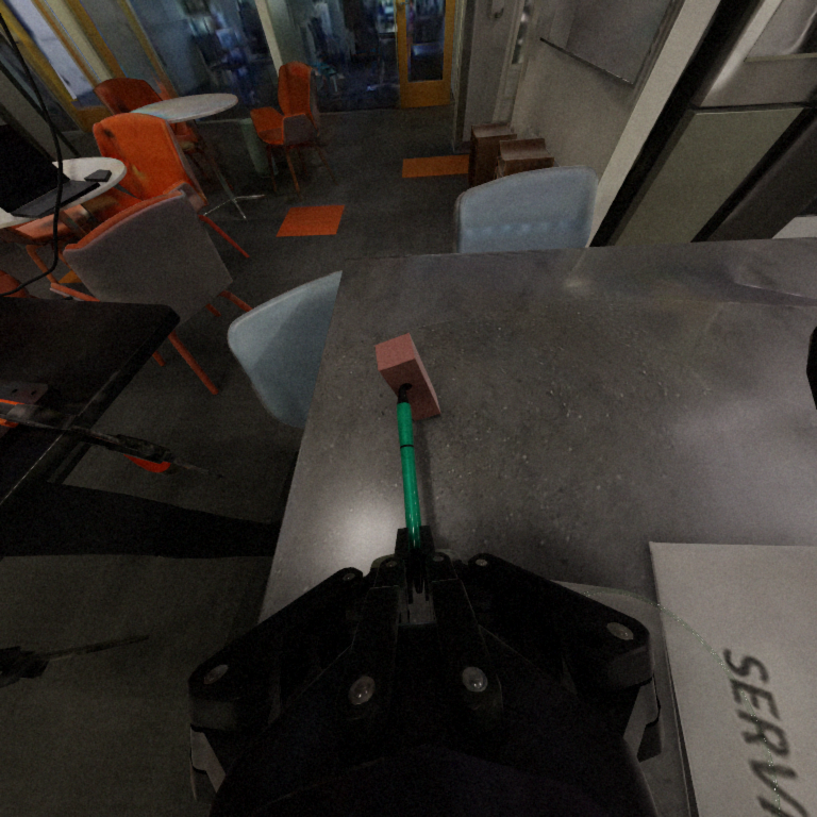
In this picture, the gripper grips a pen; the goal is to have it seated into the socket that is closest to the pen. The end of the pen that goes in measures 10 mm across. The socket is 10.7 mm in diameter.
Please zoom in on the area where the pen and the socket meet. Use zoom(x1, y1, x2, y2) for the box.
zoom(340, 360, 450, 470)
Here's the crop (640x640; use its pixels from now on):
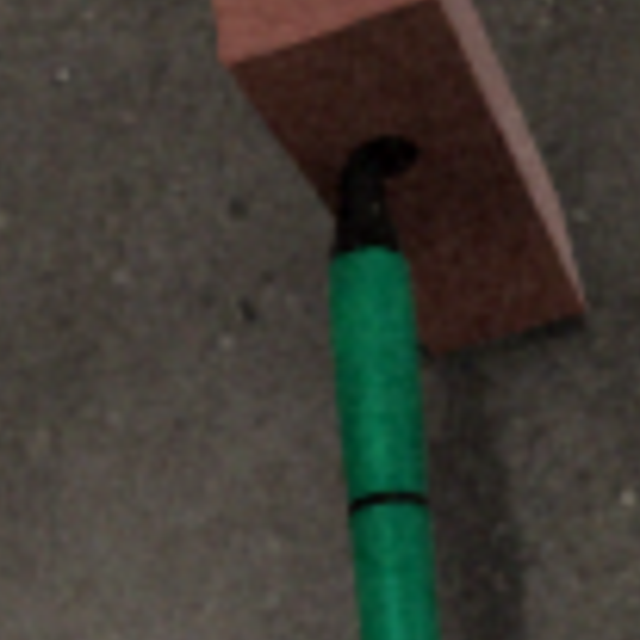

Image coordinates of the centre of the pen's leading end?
(359, 168)

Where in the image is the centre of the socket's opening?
(383, 158)

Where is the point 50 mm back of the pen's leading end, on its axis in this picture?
(386, 483)

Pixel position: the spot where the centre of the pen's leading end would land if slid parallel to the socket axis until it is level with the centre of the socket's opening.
(358, 164)

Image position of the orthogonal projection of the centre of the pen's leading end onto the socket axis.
(384, 162)

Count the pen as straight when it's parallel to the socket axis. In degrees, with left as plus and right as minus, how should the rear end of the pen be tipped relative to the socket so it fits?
-4°

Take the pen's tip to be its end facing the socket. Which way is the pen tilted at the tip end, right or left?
Right

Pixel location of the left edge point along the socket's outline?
(347, 165)
